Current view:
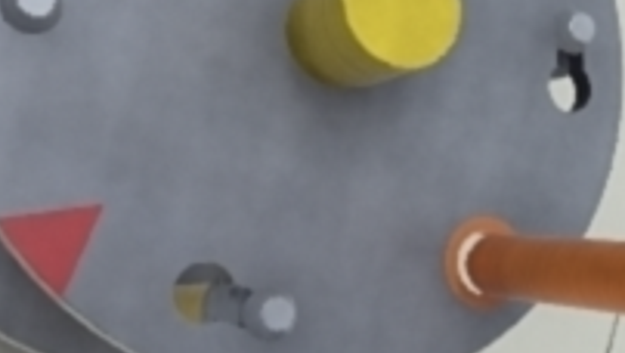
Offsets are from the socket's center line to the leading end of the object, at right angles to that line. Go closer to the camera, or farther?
Farther.
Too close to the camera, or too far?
Too close.
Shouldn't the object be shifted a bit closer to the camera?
No
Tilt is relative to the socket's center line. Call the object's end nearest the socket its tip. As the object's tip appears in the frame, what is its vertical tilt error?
Tip tilted up
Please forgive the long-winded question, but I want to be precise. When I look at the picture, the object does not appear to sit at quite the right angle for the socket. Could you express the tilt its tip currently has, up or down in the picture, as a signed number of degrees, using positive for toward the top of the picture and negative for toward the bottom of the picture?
+5°
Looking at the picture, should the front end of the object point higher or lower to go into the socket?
lower
